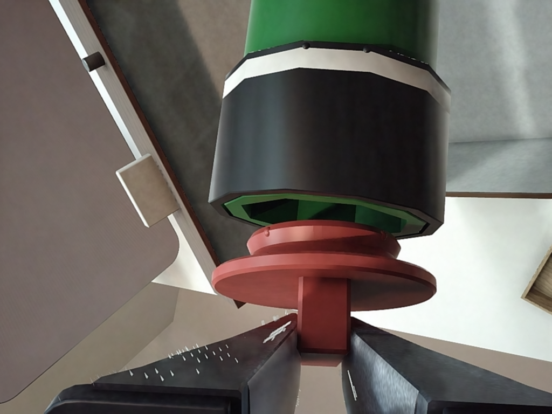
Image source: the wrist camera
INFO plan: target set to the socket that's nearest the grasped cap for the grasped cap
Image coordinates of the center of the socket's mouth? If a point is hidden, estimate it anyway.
[323, 219]

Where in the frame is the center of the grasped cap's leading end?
[323, 242]

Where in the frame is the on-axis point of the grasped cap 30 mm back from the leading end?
[320, 356]

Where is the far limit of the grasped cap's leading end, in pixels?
[321, 261]

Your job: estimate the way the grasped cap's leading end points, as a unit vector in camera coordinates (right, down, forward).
[0.05, -0.94, 0.33]

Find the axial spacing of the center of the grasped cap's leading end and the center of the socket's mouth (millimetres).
6 mm

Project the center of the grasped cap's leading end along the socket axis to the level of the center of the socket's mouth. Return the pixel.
[325, 221]

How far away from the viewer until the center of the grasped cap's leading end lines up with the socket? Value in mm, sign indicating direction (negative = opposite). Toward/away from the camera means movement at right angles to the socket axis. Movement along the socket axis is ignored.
-2

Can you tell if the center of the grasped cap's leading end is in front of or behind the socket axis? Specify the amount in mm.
Behind, 2 mm

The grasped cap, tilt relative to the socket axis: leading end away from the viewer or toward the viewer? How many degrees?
Away, 7 degrees

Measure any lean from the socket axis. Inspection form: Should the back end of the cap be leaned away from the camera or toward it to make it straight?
The back end should be leaned 7° away from the camera.
